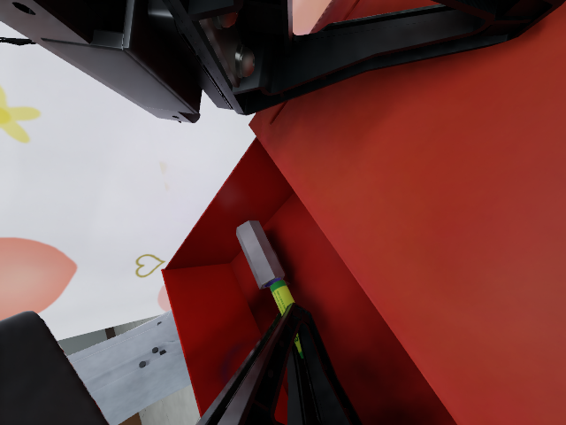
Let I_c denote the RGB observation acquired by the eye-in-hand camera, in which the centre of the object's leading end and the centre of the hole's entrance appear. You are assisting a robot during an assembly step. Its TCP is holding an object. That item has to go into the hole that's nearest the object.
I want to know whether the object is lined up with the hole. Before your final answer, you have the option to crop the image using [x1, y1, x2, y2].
[240, 230, 340, 330]
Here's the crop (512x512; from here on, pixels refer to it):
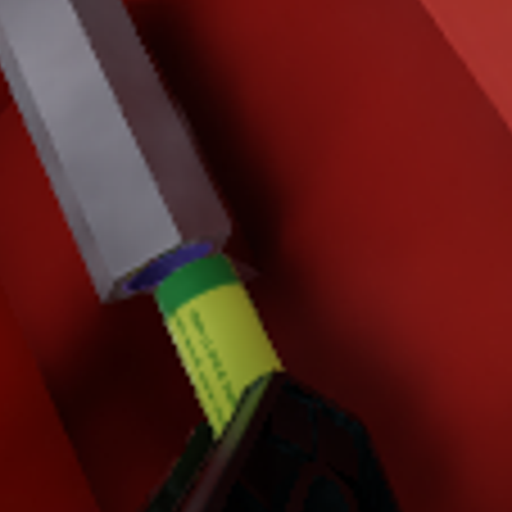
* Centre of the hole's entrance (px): [168, 267]
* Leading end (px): [187, 267]
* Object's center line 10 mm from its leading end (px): [222, 341]
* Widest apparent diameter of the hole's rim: 91 px
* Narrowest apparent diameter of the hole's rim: 20 px
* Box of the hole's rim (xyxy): [127, 244, 208, 289]
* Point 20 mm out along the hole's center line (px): [239, 421]
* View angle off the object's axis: 71 deg
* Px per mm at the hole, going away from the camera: 1.8
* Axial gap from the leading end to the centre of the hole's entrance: 0.2 cm
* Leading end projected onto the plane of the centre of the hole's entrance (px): [182, 256]

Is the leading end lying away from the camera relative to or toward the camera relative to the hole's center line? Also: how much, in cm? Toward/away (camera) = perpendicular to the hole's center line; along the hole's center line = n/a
Hard to tell from this view: probably between 0.8 cm toward and 0.3 cm away. A closer look or another angle would help.

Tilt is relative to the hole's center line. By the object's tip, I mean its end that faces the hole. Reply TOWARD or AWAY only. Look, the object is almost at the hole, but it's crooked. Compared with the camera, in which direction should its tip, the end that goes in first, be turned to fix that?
TOWARD

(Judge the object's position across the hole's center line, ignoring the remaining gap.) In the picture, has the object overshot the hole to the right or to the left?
It has overshot to the right.

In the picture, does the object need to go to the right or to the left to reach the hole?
It needs to go to the left.
